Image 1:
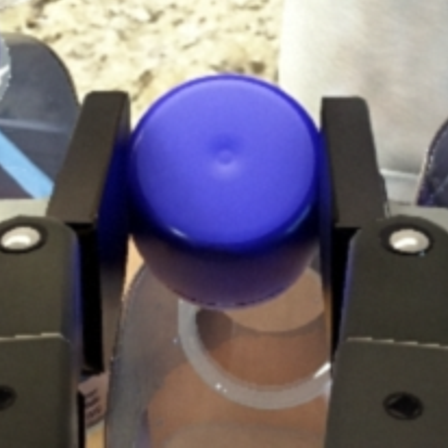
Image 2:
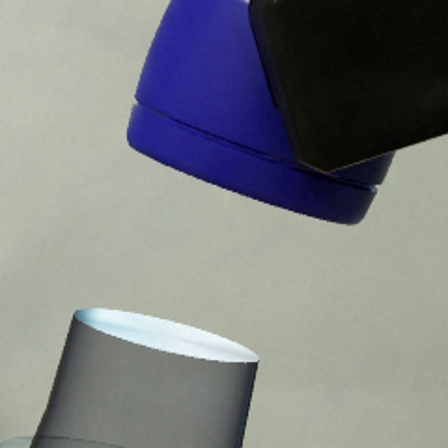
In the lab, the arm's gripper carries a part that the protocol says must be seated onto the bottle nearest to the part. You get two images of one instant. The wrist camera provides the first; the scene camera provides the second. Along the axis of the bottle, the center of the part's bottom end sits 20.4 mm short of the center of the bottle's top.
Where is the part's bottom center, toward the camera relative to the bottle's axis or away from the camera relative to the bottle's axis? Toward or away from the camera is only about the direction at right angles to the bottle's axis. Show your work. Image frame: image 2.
Image 2: bottom at (241, 183), bottle at (166, 334)
Image 1: bottom at (227, 219), bottle at (272, 266)
Let g be the gap along the axis, d the offset away from image 2's camera, and s the offset to the right in image 2
s ≈ 4.4 mm
In image 2 it looks 19.1 mm out along the axis: 0.99 g + 0.16 d = 19.1
In image 1 it looks -7.5 mm across the axis (right is positive): 0.99 d - 0.17 s = -7.5
Solving: g = 20.4 mm, d = -6.8 mm
Final answer: toward

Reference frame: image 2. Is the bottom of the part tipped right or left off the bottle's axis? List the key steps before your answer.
Bottom at (241, 183)
10 mm back along its center line: (271, 102)
If it were straight, that would be at (262, 99)
The difference has a component of 9.0 px right
At about 8.72 px/mm, that's 9.0 / 8.72 = 1.0 mm
Its tail end leans asin(1.0 / 10) = 6° that way, so its bottom points left
Final answer: left

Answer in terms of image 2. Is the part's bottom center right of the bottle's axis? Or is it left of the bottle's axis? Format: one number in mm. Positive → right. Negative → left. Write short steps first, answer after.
Bottom at (241, 183), bottle at (166, 334)
Gap along the axis ≈ 20.4 mm
Pushed straight on, it lands at (200, 352)
Its miss has a component of 37.4 px right
Scale that way ≈ 8.5 px/mm
Offset = 37.4 / 8.5 = 4.4 mm
Final answer: +4.4
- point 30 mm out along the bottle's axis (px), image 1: (279, 174)
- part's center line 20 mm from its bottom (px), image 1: (225, 162)
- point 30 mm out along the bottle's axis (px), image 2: (225, 90)
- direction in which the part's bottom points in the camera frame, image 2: [-0.32, 0.94, 0.14]
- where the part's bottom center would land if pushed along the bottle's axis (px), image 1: (226, 279)
